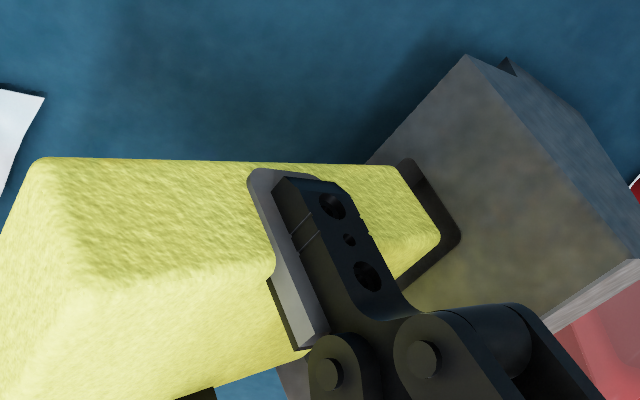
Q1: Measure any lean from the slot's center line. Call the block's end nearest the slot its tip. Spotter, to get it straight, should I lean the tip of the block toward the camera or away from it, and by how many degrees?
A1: Toward the camera, 3°
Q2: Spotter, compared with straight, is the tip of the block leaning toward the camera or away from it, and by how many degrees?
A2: Away from the camera, 3°
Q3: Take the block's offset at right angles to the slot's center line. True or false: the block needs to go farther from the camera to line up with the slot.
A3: False
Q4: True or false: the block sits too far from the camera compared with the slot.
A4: True
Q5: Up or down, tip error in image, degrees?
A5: Up 6°
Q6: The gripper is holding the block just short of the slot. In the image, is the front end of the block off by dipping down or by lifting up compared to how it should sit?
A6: up
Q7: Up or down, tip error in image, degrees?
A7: Up 6°
